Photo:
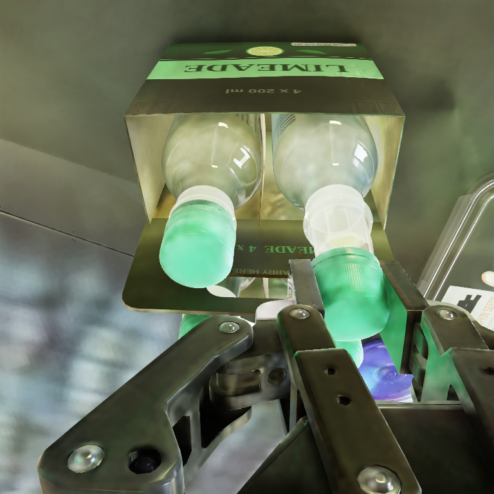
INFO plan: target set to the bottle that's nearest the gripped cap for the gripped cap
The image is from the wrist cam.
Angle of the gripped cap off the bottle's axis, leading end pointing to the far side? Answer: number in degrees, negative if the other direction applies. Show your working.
If it were straight, the gripped cap would be seen about 41° from end-on
It's seen about 50° from end-on
Its back end leans 50 - 41 = 9° to the far side, so its leading end points to the near side
So: -9

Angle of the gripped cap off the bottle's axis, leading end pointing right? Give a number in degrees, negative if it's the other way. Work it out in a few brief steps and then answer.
Leading end at (342, 271)
20 mm back along its center line: (350, 319)
If it were straight, that would be at (351, 312)
The difference has a component of 1.8 px left
At about 3.22 px/mm, that's 1.8 / 3.22 = 0.6 mm
Its back end leans asin(0.6 / 20) = 2° that way, so its leading end points right
So: +2

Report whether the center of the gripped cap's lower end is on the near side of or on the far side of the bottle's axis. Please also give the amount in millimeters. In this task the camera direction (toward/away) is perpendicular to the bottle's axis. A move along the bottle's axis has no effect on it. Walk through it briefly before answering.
Leading end at (342, 271), bottle at (344, 256)
Gap along the axis ≈ 2.1 mm
Pushed straight on, it lands at (342, 267)
Its miss has a component of 10.2 px to the far side
Scale that way ≈ 2.2 px/mm
Offset = 10.2 / 2.2 = 4.6 mm
So: 4.6 mm to the far side

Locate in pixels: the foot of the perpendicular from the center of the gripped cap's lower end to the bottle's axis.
(345, 260)

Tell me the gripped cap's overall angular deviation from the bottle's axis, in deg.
9
